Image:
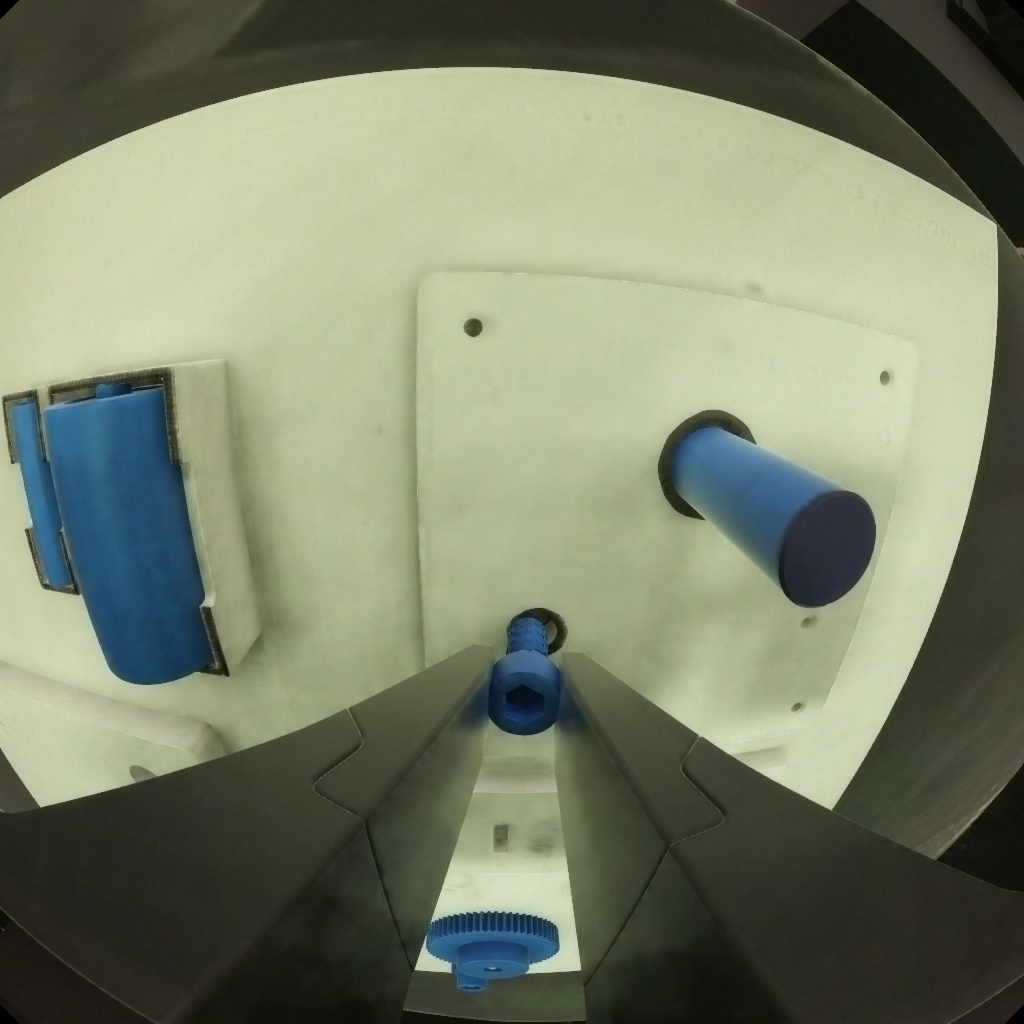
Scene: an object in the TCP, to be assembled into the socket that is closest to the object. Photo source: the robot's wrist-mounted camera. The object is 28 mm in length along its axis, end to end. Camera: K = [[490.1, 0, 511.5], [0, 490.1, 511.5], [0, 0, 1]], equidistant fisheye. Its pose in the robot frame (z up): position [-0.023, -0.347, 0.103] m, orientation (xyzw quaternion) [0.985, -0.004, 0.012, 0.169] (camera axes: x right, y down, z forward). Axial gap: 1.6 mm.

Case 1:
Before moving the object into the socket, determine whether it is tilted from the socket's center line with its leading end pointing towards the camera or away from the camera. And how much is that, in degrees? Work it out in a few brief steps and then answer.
If it were straight, the object would be seen about 34° from end-on
It's seen about 24° from end-on
Its tail end leans 34 - 24 = 10° towards the camera, so its leading end points away from the camera
=> Away, 10°
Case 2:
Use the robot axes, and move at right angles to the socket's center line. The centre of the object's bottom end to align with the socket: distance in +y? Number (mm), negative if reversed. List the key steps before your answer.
Move right ≈ 1.8 mm, along [0.99, 0.11, 0.00]
Move away from the camera ≈ 1.0 mm, along [0.11, -0.99, 0.00]
y: 1.8 × 0.11 + 1.0 × -0.99 = -0.8 mm
=> -0.8
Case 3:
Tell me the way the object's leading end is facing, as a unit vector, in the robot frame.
[0.08, -0.17, -0.98]
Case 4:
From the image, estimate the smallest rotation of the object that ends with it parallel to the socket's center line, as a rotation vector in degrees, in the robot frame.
[10, 5, 0]
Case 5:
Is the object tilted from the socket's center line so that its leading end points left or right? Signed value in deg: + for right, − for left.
4
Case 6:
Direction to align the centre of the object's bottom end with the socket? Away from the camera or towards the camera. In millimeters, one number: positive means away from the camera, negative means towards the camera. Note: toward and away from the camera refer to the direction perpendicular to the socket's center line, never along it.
1.0
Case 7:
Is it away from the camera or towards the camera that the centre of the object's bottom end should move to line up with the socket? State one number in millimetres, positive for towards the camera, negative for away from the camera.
-1.0
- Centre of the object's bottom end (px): [528, 634]
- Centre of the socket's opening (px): [536, 633]
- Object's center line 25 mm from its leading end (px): [524, 696]
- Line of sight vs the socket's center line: 34°
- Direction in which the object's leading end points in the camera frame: [0.06, -0.17, 0.98]
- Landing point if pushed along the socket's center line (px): [527, 630]
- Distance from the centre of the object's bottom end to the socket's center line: 2.1 mm
